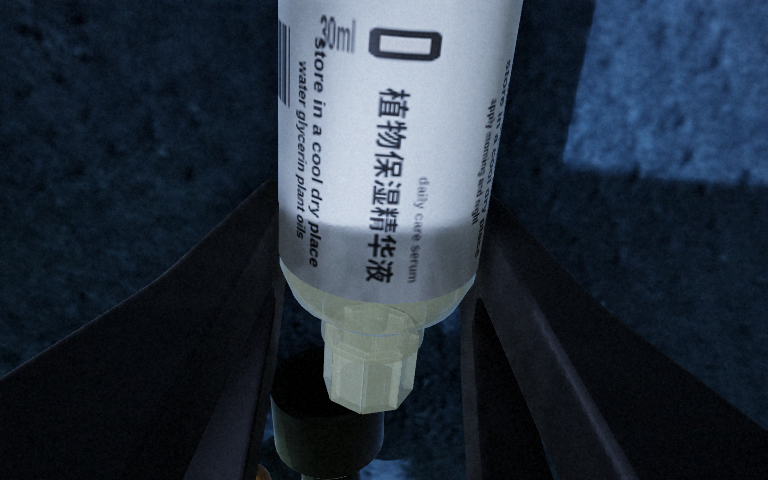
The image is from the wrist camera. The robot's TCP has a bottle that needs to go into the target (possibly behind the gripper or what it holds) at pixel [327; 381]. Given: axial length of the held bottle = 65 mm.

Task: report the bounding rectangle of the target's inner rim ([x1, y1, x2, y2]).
[277, 351, 376, 417]
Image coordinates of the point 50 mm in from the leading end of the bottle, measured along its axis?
[394, 59]
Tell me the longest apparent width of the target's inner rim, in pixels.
98 px
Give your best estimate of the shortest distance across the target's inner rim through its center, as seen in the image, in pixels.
66 px
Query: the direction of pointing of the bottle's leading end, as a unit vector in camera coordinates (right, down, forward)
[-0.07, 0.87, 0.48]
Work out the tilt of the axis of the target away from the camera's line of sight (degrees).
49°
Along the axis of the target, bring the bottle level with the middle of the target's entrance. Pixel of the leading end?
[367, 389]
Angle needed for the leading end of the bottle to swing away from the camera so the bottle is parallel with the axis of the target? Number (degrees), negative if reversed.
0
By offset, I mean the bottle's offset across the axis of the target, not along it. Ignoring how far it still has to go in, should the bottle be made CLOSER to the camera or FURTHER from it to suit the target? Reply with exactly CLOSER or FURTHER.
FURTHER
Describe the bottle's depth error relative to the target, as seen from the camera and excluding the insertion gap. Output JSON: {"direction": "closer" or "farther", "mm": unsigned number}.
{"direction": "closer", "mm": 2.2}
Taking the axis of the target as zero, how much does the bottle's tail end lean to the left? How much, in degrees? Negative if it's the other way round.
-4
